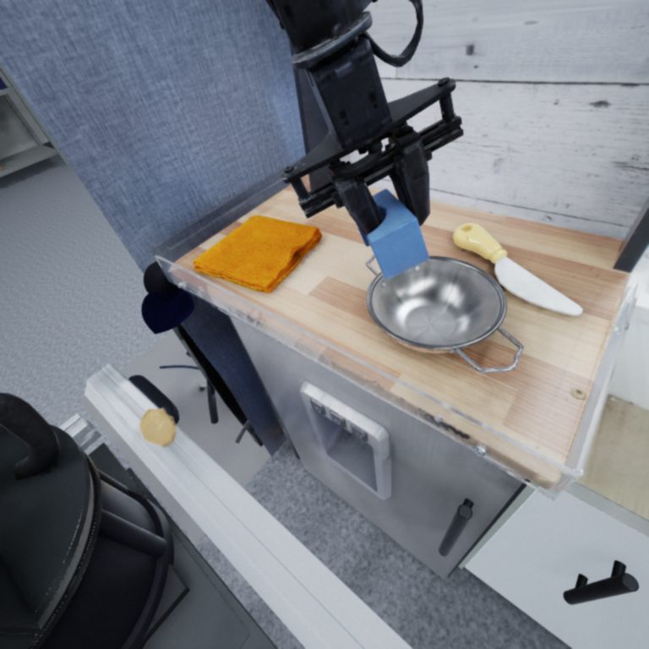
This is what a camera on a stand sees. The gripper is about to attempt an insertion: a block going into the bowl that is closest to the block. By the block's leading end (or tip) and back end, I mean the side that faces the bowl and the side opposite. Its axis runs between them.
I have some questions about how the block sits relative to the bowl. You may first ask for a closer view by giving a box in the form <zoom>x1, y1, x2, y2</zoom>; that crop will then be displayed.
<zoom>190, 130, 590, 530</zoom>
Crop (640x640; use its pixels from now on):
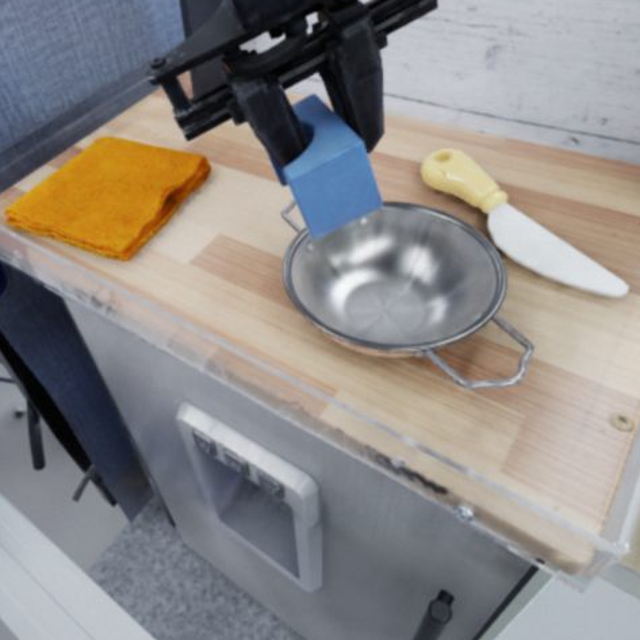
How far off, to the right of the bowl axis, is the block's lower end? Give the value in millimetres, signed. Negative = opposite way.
-29
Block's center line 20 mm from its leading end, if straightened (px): [326, 150]
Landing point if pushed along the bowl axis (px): [325, 255]
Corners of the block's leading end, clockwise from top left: [278, 179], [337, 149], [385, 207], [312, 242]
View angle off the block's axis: 59 degrees
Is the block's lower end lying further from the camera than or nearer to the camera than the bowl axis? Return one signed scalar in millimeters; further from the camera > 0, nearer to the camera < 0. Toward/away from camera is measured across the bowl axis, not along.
6
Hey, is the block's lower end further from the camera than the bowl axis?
Yes
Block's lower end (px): [325, 192]
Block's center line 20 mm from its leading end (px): [310, 152]
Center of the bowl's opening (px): [389, 267]
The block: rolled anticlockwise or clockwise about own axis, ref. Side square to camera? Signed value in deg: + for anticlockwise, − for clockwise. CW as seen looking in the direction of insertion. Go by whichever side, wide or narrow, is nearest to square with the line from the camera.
6
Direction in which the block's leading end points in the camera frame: [0.44, 0.68, 0.59]
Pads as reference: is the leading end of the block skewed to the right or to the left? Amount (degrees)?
0 degrees
